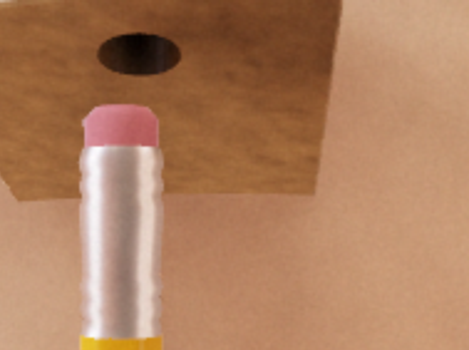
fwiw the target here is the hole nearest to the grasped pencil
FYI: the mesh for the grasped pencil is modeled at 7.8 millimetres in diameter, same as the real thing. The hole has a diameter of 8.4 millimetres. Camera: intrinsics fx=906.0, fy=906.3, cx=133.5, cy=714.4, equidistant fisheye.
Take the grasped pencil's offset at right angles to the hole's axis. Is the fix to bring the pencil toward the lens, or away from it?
Away from the lens, 5.4 mm.
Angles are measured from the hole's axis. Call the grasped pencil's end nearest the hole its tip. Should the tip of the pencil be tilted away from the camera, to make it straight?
Yes
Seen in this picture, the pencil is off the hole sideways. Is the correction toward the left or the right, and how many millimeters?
Toward the right, 1.6 mm
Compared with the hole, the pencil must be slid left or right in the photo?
Right
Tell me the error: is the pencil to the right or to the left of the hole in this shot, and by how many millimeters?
To the left, 1.6 millimeters
